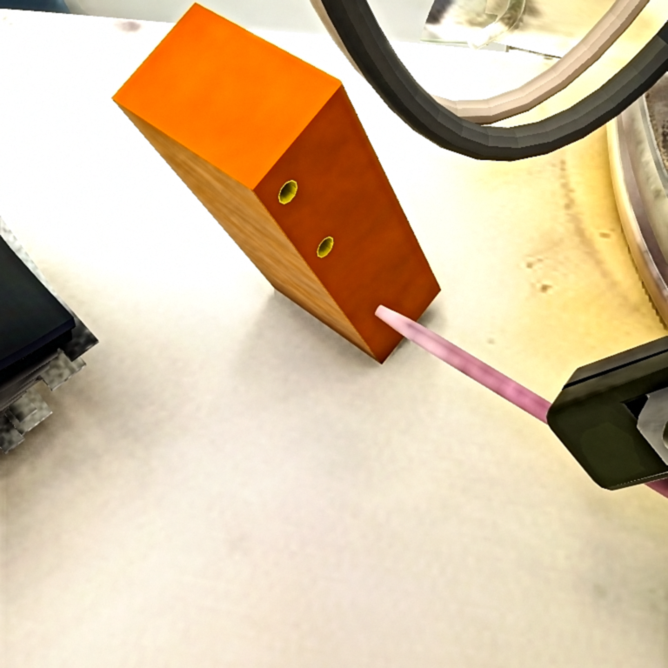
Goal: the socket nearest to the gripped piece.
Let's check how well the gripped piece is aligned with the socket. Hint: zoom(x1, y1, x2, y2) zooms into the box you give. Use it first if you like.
zoom(200, 200, 480, 480)
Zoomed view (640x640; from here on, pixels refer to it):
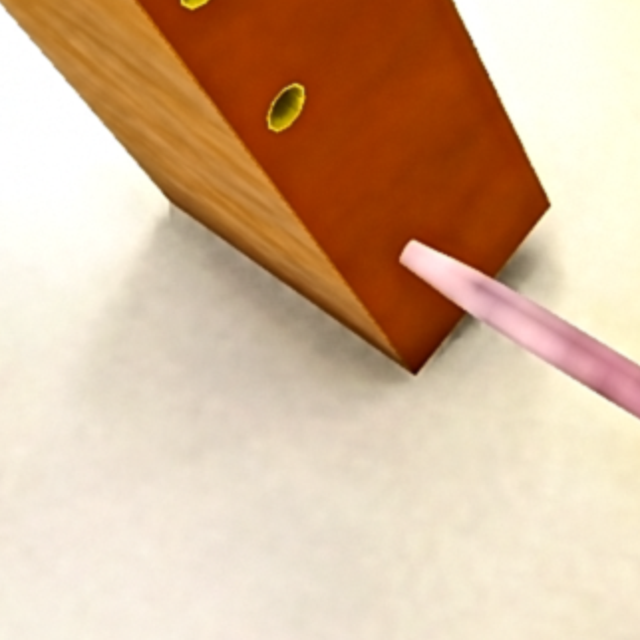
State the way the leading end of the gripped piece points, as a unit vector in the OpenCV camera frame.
[-0.81, -0.51, 0.29]
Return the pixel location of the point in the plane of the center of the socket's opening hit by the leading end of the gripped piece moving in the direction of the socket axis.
(247, 143)
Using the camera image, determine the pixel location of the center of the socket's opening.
(286, 107)
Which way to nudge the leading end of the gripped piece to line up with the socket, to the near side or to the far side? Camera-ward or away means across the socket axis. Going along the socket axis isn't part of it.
Far side
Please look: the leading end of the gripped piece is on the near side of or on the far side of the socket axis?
Near side
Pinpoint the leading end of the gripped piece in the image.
(406, 250)
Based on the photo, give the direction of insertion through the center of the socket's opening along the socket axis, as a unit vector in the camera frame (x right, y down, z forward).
[-0.72, -0.51, 0.46]
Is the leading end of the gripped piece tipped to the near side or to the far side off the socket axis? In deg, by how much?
Near side, 11°
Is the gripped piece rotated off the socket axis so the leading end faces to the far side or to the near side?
Near side
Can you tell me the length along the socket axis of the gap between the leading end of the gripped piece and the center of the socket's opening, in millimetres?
21.9 mm
